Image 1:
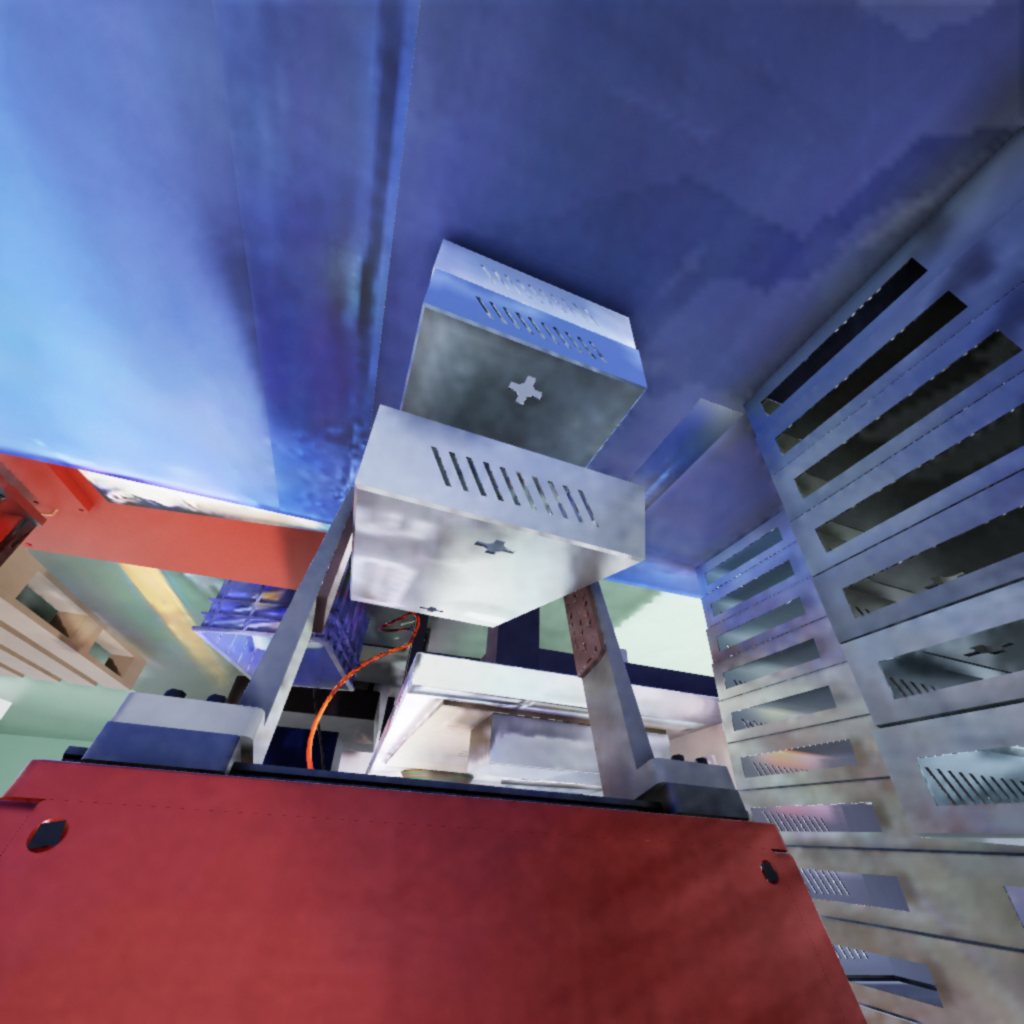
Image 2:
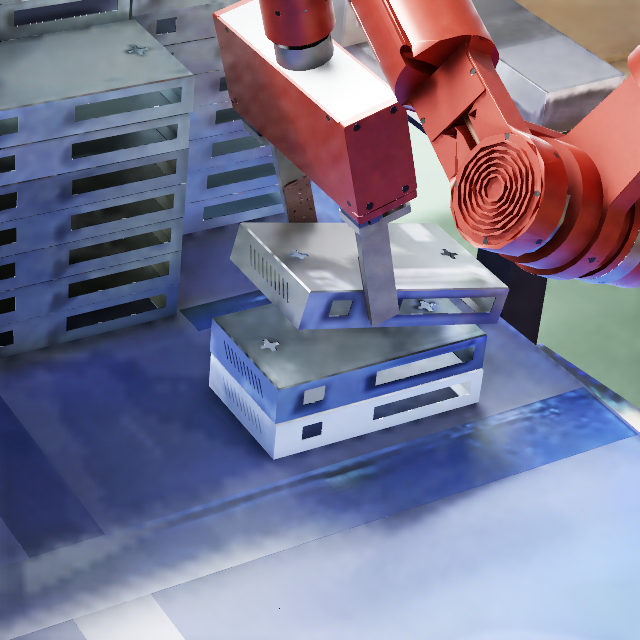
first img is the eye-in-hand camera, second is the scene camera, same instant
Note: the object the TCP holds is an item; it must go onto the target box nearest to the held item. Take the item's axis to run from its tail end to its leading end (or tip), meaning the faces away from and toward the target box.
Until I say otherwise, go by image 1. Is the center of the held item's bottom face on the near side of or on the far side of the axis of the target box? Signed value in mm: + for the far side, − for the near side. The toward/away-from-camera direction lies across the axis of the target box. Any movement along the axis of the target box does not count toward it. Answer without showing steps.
6.1
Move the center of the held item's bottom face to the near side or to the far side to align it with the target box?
near side
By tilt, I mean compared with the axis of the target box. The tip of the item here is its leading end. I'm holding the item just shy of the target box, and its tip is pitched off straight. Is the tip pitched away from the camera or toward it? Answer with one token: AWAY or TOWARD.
TOWARD
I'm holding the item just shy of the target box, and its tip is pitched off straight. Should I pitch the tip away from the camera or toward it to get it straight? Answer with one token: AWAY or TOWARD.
AWAY
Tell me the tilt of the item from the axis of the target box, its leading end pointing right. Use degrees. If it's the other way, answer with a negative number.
3
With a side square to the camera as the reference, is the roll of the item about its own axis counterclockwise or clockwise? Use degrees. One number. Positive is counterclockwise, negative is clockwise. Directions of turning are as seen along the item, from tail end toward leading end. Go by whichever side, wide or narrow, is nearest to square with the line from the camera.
-10
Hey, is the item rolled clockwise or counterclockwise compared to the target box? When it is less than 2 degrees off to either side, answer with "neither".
neither
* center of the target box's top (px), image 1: (478, 482)
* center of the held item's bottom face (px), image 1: (463, 531)
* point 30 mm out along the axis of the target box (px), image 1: (472, 529)
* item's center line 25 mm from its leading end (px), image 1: (454, 580)
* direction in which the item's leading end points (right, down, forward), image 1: [0.13, -0.90, 0.42]
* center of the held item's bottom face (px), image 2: (364, 291)
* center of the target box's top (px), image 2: (350, 325)
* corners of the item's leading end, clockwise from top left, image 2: (229, 258), (424, 257), (497, 323), (297, 329)
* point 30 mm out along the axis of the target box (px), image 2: (354, 288)
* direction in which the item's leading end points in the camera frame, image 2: [-0.27, 0.86, 0.43]
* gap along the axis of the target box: 27.5 mm
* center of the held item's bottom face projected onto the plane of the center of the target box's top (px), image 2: (360, 325)
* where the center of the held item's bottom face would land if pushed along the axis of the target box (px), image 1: (469, 488)
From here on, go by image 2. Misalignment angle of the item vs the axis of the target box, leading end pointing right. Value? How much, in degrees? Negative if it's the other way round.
-11
